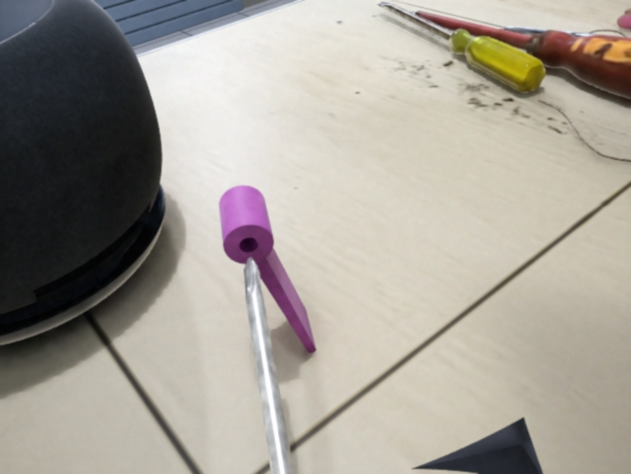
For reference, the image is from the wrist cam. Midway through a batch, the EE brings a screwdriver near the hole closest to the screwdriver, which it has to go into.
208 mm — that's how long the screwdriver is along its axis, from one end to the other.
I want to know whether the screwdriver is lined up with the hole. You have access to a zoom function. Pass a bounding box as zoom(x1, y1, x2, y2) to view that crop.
zoom(190, 230, 290, 330)
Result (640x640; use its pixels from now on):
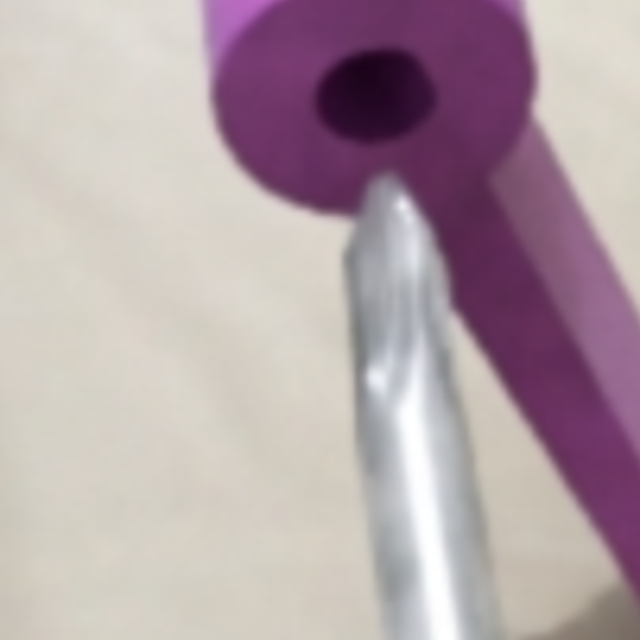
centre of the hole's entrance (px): [377, 95]
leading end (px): [383, 180]
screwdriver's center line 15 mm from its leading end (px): [421, 422]
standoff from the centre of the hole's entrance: 7.0 mm
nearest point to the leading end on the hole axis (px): [391, 179]
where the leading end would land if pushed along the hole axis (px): [369, 96]

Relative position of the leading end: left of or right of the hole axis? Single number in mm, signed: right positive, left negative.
-0.4

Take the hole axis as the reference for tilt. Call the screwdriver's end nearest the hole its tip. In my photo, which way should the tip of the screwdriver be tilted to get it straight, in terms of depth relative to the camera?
Away from the camera
